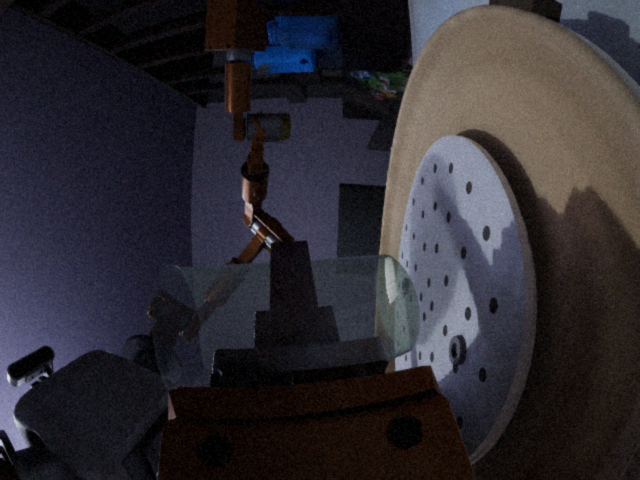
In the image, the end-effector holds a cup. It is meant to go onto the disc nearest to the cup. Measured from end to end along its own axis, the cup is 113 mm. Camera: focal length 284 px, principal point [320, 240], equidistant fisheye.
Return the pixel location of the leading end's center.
[395, 303]

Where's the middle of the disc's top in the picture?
[425, 302]

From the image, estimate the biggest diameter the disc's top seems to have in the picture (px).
333 px

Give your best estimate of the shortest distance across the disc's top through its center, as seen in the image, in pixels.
126 px

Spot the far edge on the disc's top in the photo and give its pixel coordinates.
[394, 301]

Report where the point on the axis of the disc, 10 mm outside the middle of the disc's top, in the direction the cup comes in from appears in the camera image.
[407, 301]

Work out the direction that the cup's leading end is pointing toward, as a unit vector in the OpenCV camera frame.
[0.97, -0.15, 0.21]

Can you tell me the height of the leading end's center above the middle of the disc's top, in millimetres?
14.9 mm

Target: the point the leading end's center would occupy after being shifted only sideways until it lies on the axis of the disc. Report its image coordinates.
[398, 301]

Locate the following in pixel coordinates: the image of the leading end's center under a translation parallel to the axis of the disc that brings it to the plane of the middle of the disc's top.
[420, 304]

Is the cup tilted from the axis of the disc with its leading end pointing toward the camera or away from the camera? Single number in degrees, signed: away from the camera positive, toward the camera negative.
+14

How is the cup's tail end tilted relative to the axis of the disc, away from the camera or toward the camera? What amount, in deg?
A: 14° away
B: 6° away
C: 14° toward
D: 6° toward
C

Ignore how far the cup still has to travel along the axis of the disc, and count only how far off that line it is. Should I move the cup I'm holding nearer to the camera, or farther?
I should move it nearer.

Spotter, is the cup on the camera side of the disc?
No

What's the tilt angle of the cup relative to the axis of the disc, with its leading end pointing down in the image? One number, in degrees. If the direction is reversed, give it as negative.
-14

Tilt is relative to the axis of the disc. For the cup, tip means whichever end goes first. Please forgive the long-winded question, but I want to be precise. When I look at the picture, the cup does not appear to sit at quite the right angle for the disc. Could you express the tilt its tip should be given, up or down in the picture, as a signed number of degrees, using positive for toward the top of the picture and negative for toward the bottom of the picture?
-14°

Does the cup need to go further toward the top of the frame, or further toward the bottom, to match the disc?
Further toward the top

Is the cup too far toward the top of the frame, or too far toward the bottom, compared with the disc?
Too far toward the bottom

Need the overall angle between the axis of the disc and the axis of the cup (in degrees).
20°
